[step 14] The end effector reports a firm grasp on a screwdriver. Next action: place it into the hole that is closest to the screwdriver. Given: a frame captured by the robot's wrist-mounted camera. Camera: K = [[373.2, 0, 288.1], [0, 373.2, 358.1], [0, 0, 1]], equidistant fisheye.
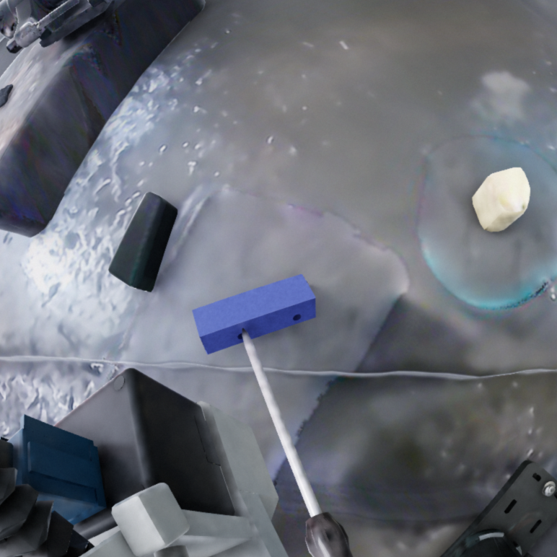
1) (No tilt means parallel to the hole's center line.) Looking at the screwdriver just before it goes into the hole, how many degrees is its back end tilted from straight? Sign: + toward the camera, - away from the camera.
+9°
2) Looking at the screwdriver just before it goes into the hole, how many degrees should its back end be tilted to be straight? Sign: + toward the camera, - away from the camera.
-9°
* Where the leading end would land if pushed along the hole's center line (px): (242, 327)
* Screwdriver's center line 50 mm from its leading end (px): (263, 381)
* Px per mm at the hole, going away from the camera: 0.9
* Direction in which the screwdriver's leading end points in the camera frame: [-0.33, -0.69, 0.65]
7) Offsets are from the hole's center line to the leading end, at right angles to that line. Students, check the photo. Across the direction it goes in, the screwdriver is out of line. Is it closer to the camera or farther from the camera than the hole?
Closer
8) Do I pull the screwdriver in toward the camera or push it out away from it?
Push it out away from the camera, 8.6 mm.
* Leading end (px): (242, 328)
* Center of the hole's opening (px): (242, 336)
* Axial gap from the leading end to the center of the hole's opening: 0.8 mm
